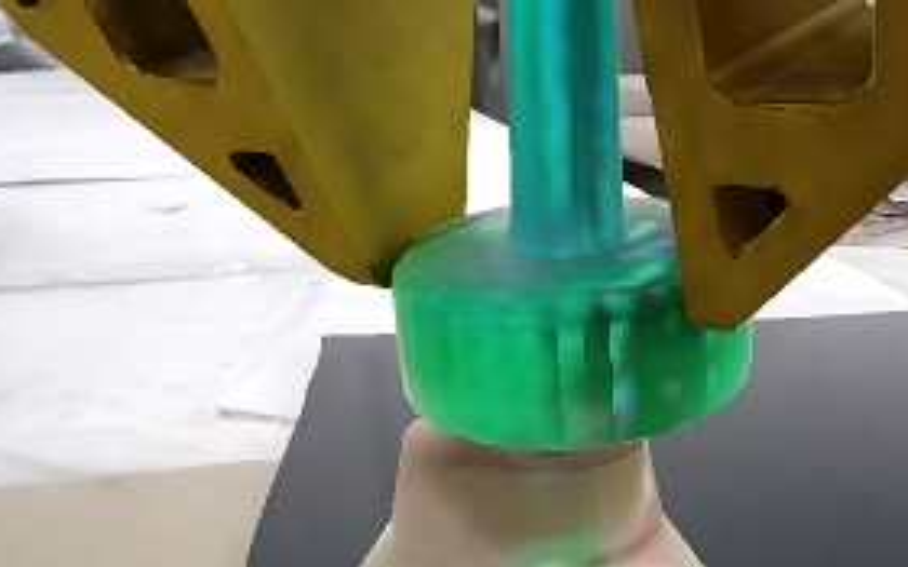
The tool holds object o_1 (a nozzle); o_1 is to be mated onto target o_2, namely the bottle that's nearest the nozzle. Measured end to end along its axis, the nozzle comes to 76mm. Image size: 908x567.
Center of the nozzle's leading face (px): [576, 376]
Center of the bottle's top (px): [524, 432]
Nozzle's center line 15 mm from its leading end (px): [565, 213]
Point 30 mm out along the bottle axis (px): [517, 102]
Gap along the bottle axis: 7 mm
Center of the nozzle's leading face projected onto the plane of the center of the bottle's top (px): [576, 447]
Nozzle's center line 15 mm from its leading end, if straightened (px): [576, 208]
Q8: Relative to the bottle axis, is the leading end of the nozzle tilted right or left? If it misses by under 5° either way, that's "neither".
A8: neither
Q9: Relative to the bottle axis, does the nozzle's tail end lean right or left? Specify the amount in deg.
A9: 4° left
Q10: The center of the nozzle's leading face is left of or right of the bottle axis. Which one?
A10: Right
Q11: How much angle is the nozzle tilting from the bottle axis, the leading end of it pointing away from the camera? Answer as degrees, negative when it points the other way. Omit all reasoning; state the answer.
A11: +6
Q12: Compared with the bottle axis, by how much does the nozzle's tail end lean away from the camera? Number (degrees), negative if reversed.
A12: -6
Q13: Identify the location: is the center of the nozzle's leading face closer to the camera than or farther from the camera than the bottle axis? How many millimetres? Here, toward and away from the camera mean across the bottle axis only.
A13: 5 mm closer
